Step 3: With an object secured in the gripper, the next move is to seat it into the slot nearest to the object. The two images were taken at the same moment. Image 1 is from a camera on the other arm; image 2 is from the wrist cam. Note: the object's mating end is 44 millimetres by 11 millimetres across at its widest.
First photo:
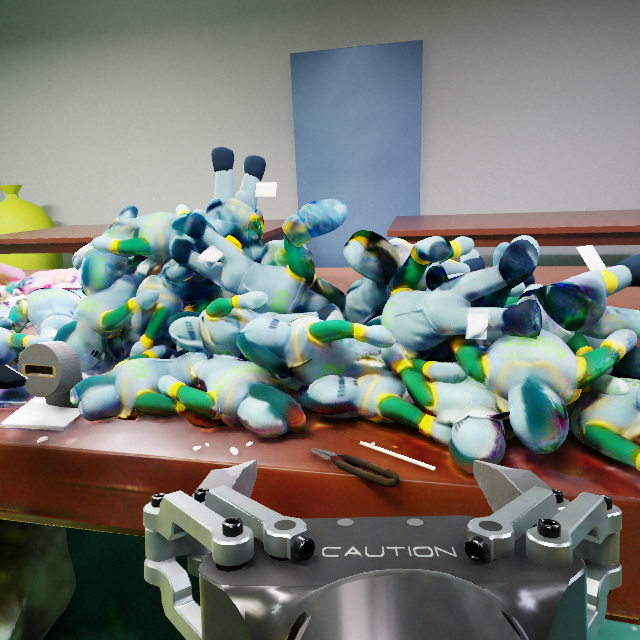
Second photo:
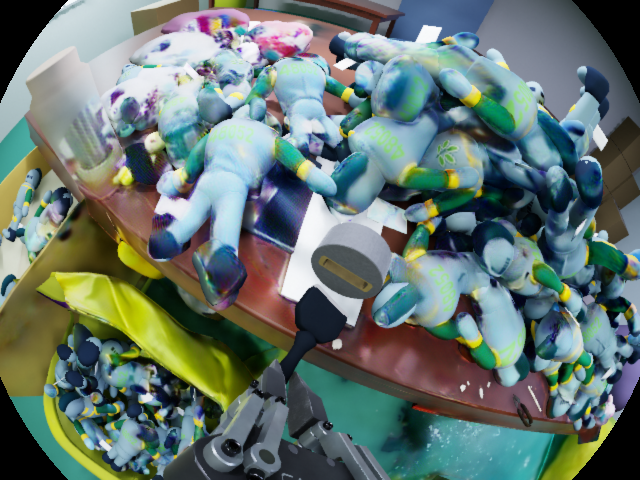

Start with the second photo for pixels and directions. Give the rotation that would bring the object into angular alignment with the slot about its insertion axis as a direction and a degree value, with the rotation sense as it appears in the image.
anticlockwise 21 deg
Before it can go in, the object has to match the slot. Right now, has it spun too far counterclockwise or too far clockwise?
clockwise
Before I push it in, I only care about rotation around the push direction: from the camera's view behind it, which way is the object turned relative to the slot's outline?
Clockwise
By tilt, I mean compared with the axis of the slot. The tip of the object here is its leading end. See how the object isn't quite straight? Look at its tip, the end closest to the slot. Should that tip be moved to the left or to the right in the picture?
Left
